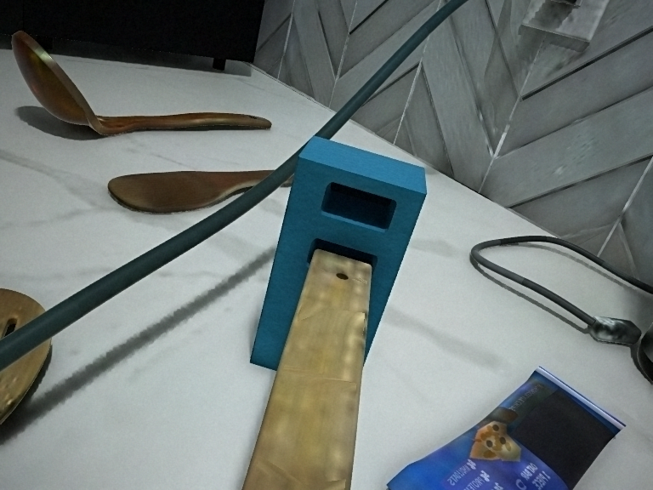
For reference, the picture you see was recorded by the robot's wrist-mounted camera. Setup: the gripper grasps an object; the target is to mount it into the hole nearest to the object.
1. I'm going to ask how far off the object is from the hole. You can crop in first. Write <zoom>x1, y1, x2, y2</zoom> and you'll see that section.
<zoom>260, 200, 450, 390</zoom>
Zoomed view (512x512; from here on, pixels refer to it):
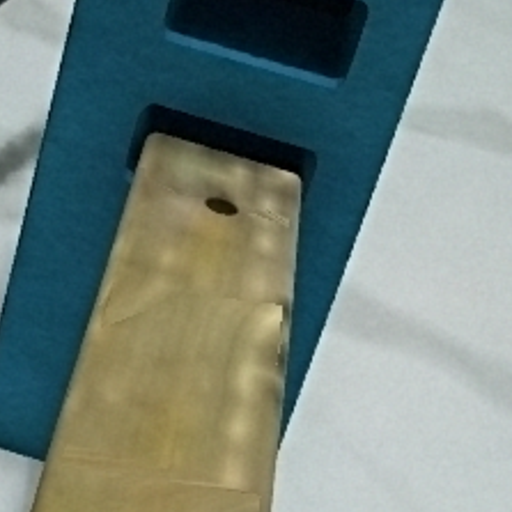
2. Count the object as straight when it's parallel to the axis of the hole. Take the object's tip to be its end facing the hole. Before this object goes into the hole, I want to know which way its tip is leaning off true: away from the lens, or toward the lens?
Away from the lens
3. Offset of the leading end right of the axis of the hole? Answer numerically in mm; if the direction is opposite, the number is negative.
0
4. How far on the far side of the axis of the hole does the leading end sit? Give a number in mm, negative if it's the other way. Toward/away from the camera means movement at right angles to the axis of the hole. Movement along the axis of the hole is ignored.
-2
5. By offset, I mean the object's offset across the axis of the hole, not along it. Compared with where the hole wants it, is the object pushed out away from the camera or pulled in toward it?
Pulled in
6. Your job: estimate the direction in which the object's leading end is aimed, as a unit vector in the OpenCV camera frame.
[0.12, -0.40, 0.91]
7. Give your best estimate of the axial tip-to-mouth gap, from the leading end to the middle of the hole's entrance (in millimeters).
7 mm
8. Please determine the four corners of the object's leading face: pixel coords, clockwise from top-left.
(150, 126), (303, 171), (284, 225), (135, 181)
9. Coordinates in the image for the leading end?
(218, 176)
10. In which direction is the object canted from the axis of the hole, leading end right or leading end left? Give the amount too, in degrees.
left, 1°
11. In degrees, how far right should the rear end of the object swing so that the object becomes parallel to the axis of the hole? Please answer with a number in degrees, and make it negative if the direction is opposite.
-1
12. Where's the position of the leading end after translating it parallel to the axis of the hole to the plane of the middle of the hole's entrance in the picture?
(223, 155)
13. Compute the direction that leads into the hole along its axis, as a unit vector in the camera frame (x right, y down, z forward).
[0.14, -0.42, 0.90]
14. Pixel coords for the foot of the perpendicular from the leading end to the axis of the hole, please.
(213, 188)
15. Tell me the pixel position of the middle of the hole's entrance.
(219, 167)
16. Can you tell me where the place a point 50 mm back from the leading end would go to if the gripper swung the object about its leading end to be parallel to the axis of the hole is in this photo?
(169, 365)
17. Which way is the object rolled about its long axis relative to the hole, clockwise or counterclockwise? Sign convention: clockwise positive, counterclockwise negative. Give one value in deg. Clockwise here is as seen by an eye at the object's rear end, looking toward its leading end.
0
